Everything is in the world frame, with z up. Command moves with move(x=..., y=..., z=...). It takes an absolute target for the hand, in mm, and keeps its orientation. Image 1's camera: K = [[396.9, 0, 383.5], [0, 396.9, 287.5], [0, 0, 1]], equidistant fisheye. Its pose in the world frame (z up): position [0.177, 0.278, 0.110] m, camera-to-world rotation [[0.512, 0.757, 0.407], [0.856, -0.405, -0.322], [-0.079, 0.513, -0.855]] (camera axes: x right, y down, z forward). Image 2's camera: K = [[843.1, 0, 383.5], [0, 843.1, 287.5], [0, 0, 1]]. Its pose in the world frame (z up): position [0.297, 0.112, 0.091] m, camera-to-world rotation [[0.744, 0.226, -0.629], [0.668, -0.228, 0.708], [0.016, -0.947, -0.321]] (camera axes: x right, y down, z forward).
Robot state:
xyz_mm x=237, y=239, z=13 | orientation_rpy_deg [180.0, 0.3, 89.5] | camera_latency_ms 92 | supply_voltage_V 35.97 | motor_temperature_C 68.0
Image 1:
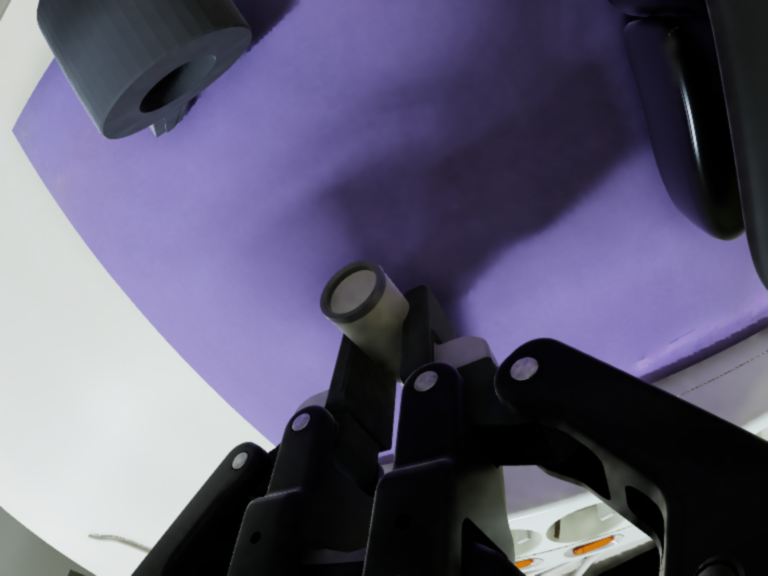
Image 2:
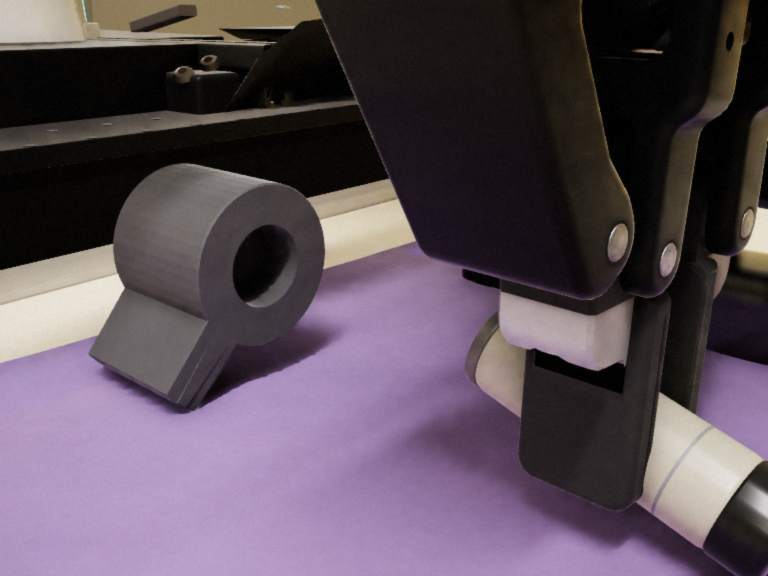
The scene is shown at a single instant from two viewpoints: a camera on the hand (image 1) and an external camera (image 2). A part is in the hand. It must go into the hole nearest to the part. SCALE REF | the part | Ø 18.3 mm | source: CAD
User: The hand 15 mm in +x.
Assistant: move(x=252, y=239, z=13)
